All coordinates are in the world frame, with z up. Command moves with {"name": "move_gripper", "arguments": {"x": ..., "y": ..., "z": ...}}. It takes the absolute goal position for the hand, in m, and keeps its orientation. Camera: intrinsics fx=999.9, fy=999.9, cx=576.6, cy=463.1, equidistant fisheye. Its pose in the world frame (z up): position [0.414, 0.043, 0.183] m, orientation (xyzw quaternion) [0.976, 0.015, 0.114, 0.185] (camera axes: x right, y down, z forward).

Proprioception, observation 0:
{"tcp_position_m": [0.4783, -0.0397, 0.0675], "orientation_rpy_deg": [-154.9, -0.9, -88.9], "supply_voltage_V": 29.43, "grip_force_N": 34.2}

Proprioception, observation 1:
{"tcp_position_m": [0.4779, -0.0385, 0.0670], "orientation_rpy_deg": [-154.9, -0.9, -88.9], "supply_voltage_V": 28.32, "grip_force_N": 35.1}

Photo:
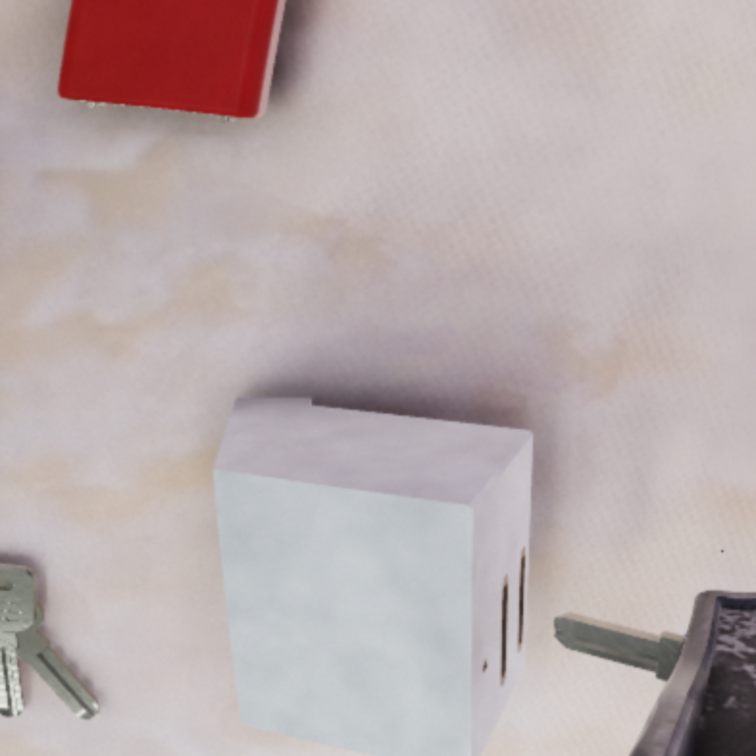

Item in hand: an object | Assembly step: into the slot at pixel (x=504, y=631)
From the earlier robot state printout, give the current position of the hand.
[0.4779, -0.0385, 0.0670]
